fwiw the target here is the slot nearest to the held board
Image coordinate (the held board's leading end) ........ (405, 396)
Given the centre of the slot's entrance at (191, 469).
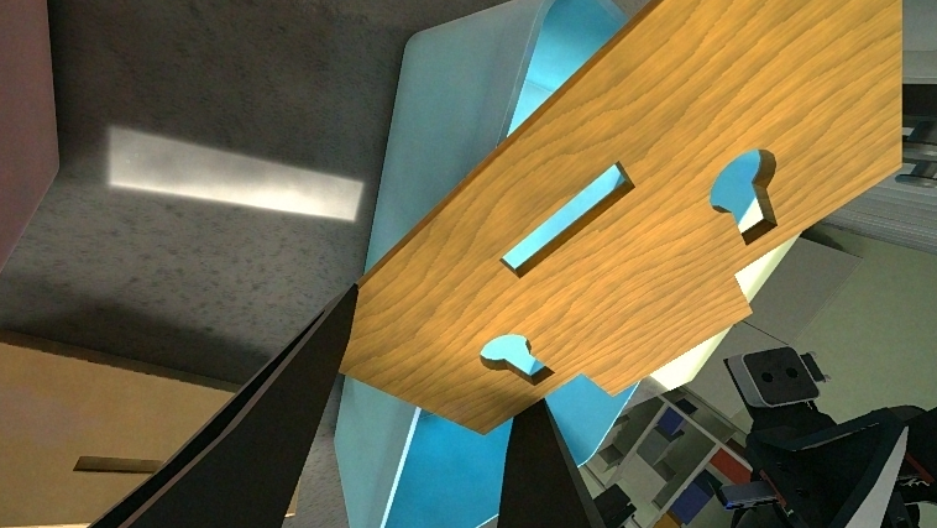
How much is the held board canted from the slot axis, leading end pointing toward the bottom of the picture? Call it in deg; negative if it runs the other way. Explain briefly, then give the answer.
Leading end at (405, 396)
50 mm back along its center line: (538, 295)
If it were straight, that would be at (565, 340)
The difference has a component of 50.6 px toward the top of the picture
At about 4.1 px/mm, that's 50.6 / 4.1 = 12.3 mm
Its tail end leans asin(12.3 / 50) = 14° that way, so its leading end points toward the bottom of the picture
=> 14
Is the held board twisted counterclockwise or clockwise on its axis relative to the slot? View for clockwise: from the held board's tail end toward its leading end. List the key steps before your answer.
Across its leading end, its midline runs from (294, 346) to (482, 430)
Matched to the slot, that would run from (290, 372) to (476, 411)
So it's rolled about 12° clockwise
=> clockwise
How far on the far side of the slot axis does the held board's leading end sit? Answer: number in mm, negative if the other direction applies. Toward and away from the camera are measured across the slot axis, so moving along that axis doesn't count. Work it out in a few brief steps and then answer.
Leading end at (405, 396), slot at (191, 469)
Gap along the axis ≈ 114.2 mm
Pushed straight in, it lands at (184, 473)
Its miss has a component of 7.7 px to the near side
Scale that way ≈ 2.95 px/mm
Offset = 7.7 / 2.95 = 2.6 mm
=> -2.6
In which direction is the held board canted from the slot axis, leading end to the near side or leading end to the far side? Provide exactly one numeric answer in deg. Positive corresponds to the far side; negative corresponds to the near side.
3
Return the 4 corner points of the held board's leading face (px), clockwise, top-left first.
(296, 340), (481, 425), (483, 436), (292, 353)
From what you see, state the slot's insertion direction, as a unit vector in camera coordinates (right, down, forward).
[-0.85, 0.41, 0.33]
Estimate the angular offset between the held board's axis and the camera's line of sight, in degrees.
53°
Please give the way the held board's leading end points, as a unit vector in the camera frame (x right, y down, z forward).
[-0.73, 0.63, 0.29]
